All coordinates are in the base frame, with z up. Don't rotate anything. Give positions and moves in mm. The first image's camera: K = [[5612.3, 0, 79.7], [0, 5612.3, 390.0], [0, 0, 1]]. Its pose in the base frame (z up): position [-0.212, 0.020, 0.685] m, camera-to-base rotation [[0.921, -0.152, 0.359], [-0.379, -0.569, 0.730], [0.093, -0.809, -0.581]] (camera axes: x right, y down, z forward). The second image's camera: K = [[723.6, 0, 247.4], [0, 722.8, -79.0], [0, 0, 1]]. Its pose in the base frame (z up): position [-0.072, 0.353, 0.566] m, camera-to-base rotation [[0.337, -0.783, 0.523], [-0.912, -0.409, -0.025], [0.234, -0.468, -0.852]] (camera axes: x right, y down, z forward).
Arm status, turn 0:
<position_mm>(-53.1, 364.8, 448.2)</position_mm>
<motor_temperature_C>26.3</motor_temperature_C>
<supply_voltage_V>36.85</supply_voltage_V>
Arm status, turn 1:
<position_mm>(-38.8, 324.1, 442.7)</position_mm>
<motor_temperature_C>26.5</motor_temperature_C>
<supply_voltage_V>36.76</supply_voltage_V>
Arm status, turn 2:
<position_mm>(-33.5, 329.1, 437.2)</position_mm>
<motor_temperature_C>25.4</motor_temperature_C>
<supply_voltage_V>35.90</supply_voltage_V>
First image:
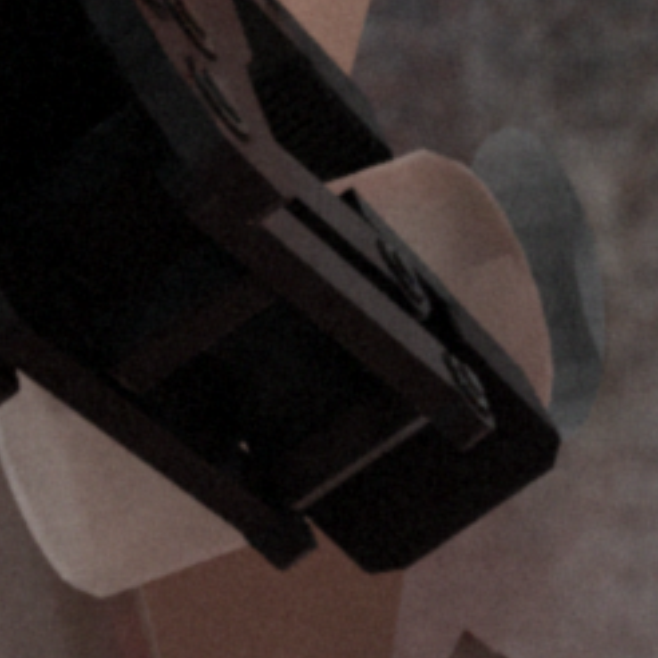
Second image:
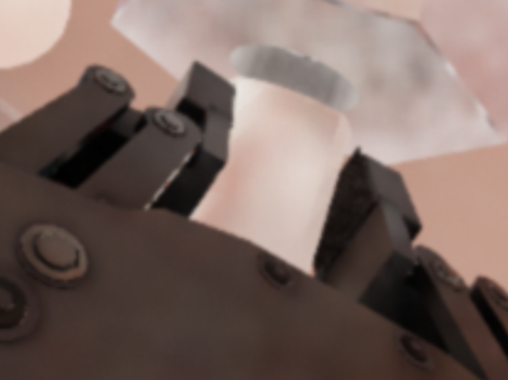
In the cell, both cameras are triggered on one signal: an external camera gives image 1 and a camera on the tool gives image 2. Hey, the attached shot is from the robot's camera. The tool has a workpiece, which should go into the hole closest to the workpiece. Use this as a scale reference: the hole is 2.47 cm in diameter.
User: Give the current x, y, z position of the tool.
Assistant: (-33.5, 329.1, 437.2)
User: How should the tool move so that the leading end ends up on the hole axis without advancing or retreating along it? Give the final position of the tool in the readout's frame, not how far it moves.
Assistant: (-33.5, 329.5, 436.8)
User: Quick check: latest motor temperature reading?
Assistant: 25.4 C
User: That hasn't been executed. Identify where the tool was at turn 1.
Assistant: (-38.8, 324.1, 442.7)
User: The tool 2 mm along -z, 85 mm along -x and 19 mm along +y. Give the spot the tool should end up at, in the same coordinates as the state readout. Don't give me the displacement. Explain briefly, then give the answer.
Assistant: Now at (-33.5, 329.1, 437.2)
Move by (-85.0, 19.0, -2.0)
x: -33.5 - 85.0 = -118.5
y: 329.1 + 19.0 = 348.1
z: 437.2 - 2.0 = 435.2
Final answer: (-118.5, 348.1, 435.2)
